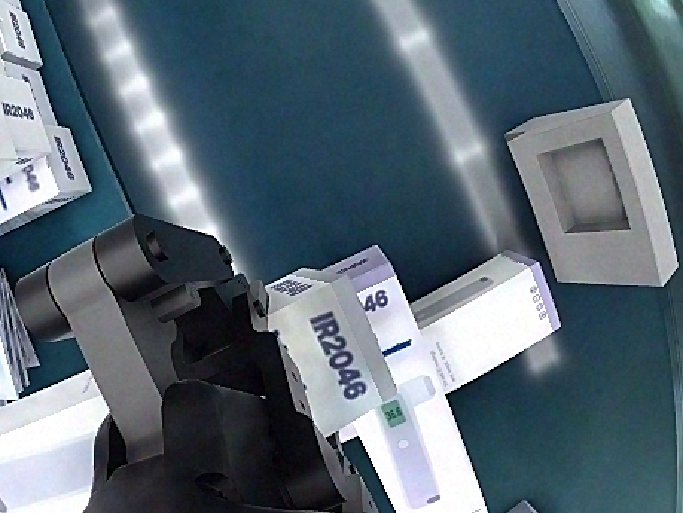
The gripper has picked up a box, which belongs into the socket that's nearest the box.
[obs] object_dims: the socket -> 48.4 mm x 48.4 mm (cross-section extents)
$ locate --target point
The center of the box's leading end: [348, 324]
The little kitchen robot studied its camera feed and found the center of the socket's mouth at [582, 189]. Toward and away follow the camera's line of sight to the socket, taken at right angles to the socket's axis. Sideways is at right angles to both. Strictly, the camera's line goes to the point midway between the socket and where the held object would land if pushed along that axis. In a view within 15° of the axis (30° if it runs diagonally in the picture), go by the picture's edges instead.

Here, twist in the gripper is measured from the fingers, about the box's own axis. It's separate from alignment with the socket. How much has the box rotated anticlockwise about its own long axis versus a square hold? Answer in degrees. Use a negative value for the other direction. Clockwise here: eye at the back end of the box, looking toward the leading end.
2
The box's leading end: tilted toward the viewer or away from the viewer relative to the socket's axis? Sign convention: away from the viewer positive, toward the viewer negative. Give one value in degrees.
1
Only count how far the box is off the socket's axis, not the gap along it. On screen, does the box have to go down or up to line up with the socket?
Down
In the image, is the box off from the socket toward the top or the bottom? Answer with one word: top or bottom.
top
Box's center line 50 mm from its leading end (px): [229, 388]
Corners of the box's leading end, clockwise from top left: [304, 266], [348, 272], [400, 392], [347, 362]
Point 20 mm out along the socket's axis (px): [561, 206]
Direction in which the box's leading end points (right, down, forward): [0.88, -0.41, 0.23]
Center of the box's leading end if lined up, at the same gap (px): [357, 345]
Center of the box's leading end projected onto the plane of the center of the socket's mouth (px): [576, 173]
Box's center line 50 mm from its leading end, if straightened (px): [229, 388]
